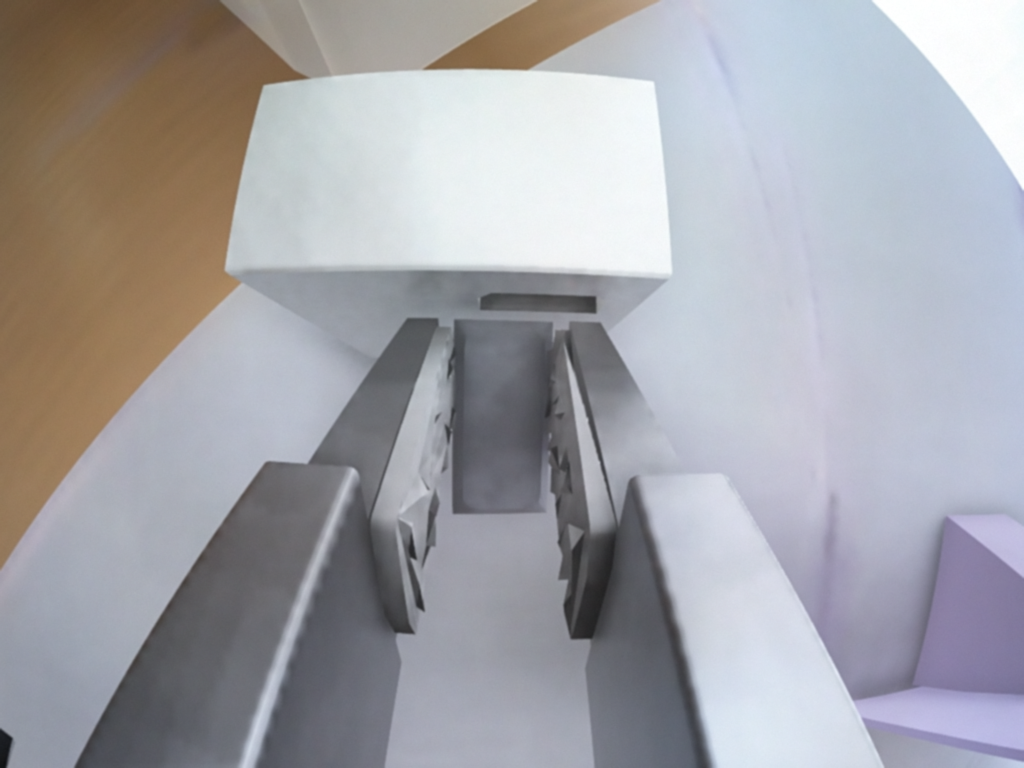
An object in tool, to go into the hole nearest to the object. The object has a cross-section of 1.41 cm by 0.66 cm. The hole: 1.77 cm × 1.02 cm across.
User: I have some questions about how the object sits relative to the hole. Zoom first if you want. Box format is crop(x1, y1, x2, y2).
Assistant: crop(340, 260, 680, 600)
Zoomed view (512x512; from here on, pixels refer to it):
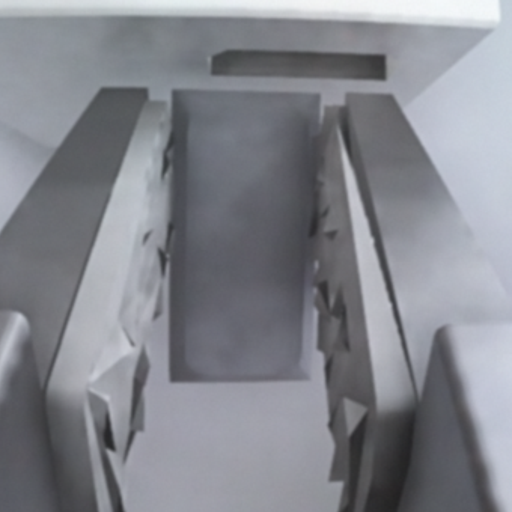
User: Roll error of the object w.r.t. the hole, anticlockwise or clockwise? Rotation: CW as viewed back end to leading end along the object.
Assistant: clockwise
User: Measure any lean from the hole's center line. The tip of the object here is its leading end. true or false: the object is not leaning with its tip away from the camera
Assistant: true
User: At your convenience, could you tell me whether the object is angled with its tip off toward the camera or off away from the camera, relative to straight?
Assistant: Toward
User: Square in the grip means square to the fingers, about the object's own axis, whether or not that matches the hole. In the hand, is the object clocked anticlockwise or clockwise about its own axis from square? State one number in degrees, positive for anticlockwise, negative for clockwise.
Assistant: -7
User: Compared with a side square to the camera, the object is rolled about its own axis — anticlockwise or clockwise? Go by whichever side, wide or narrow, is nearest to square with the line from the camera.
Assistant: clockwise
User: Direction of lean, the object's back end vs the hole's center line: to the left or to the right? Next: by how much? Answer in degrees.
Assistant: 0 deg
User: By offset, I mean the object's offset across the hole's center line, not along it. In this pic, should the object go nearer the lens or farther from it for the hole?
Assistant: Nearer
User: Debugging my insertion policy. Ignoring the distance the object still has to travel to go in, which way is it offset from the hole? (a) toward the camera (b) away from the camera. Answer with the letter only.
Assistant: b
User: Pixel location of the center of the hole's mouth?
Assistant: (303, 65)
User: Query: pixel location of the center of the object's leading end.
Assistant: (245, 91)
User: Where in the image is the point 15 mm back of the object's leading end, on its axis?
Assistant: (242, 246)
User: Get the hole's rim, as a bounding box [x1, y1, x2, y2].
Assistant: [208, 49, 401, 80]
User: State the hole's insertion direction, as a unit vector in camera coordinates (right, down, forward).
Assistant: [0.02, -1.00, 0.09]
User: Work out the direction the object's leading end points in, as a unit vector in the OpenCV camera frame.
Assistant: [0.02, -1.00, -0.08]
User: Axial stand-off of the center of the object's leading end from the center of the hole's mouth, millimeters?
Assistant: 2 mm
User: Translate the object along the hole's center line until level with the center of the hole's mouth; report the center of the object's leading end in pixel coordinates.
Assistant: (246, 70)
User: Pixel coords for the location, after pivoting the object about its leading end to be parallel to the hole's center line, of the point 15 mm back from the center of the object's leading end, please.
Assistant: (242, 248)
